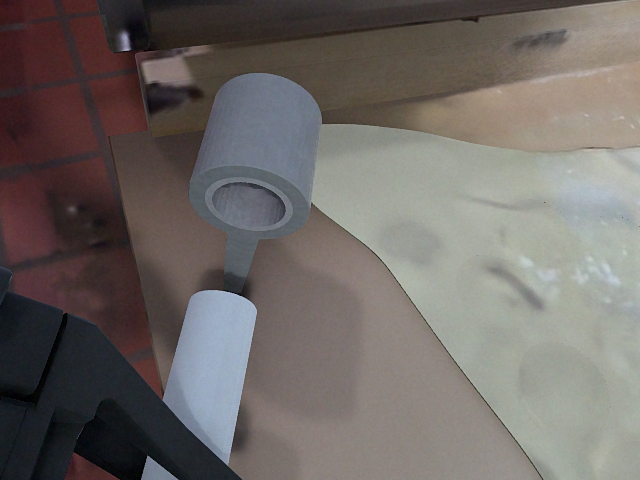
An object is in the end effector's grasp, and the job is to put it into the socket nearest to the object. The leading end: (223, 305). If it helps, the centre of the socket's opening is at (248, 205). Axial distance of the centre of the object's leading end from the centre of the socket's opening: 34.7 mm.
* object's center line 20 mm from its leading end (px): (211, 358)
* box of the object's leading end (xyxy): [189, 289, 257, 320]
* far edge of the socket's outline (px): (244, 225)
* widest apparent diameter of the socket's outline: 75 px
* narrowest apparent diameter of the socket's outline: 43 px
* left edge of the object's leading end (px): (189, 299)
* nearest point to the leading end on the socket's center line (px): (231, 288)
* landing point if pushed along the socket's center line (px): (240, 227)

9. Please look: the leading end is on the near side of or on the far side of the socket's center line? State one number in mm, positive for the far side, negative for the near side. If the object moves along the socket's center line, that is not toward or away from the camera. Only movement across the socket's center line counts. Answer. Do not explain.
+15.2

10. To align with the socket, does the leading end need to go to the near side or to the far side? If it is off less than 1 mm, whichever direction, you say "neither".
near side

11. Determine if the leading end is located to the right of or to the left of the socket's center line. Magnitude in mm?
1.3 mm left

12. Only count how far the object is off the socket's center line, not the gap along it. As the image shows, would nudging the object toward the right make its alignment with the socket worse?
No
